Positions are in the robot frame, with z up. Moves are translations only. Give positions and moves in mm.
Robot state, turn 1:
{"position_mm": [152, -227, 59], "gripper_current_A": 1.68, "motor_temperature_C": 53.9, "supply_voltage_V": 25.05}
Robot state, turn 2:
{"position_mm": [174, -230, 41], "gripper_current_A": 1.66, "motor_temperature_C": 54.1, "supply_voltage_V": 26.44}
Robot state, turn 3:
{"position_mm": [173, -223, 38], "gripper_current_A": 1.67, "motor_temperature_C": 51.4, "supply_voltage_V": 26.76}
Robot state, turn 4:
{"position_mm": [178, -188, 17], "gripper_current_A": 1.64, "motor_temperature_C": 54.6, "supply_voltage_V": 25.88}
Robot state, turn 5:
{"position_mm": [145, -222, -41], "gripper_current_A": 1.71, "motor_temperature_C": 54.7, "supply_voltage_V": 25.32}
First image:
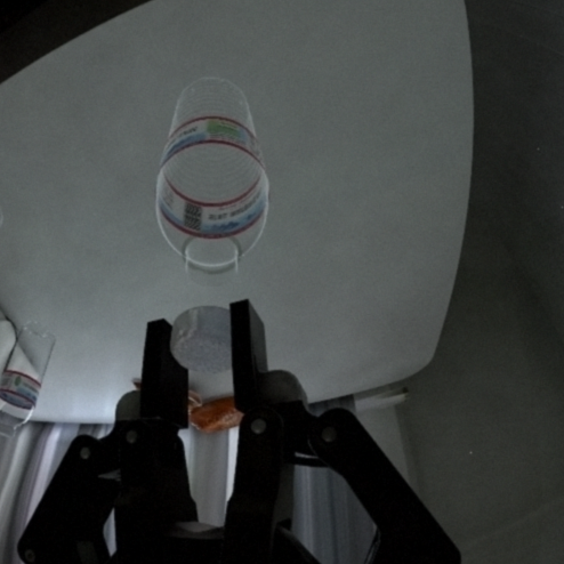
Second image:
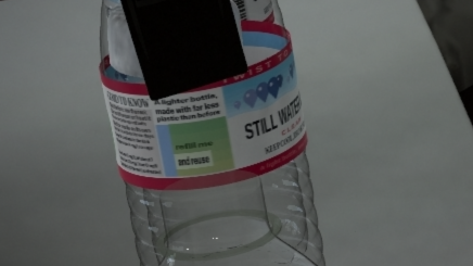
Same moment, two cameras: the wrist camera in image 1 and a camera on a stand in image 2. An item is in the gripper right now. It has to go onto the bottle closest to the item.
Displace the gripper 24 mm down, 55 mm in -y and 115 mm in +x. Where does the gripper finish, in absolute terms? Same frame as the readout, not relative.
[260, -277, -65]
